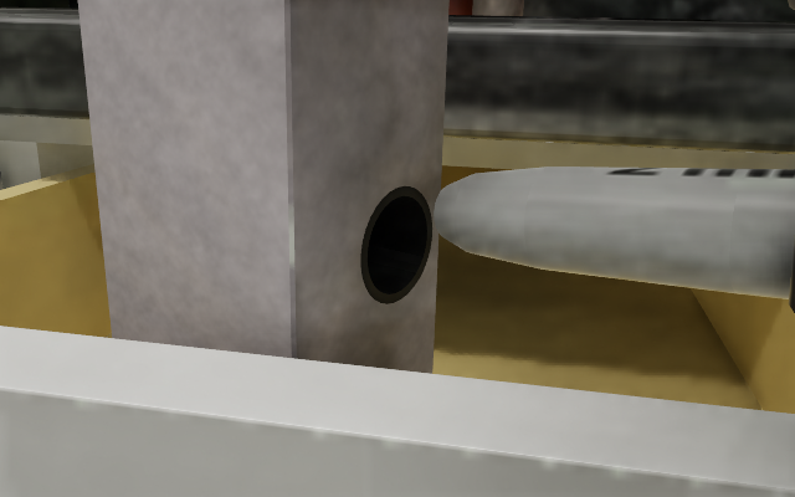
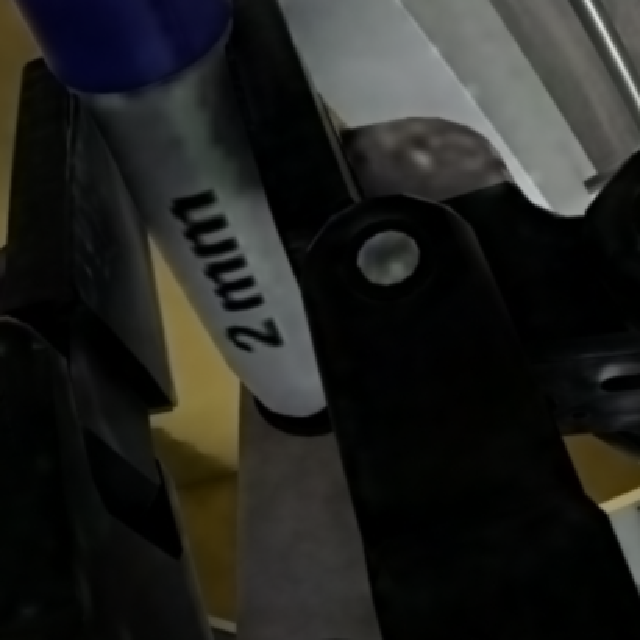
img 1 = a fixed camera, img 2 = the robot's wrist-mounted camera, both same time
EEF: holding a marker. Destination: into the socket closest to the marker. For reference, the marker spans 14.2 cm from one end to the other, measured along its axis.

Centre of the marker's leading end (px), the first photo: (447, 211)
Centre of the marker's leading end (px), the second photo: (304, 392)

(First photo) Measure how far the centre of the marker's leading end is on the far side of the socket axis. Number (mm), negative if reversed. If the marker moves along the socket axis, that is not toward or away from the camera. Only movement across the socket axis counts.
-2.9
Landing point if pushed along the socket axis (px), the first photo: (399, 202)
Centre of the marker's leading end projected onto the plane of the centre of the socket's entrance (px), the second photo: (317, 421)
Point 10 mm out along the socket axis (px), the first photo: (440, 254)
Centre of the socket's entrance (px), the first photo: (399, 245)
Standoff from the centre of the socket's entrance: 11.1 mm
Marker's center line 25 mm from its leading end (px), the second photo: (269, 324)
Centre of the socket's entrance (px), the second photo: (314, 384)

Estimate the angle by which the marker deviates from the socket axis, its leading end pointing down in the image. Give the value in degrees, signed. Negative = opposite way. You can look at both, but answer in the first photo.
6

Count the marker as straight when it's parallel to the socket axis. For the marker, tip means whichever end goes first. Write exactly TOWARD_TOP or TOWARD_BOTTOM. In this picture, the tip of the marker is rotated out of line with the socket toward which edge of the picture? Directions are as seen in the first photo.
TOWARD_BOTTOM
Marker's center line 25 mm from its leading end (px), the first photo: (571, 219)

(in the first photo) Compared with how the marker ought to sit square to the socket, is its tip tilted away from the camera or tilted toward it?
Away from the camera

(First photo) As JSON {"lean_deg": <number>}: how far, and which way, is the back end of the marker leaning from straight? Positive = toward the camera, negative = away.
{"lean_deg": 2}
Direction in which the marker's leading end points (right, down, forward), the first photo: [-0.82, -0.09, 0.57]

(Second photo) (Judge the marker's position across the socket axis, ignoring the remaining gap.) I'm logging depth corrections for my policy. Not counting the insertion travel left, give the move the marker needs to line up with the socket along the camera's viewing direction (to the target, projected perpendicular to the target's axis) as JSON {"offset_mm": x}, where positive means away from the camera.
{"offset_mm": 8.6}

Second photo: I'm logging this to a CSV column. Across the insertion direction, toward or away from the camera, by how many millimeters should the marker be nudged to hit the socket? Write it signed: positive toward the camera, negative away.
-8.6
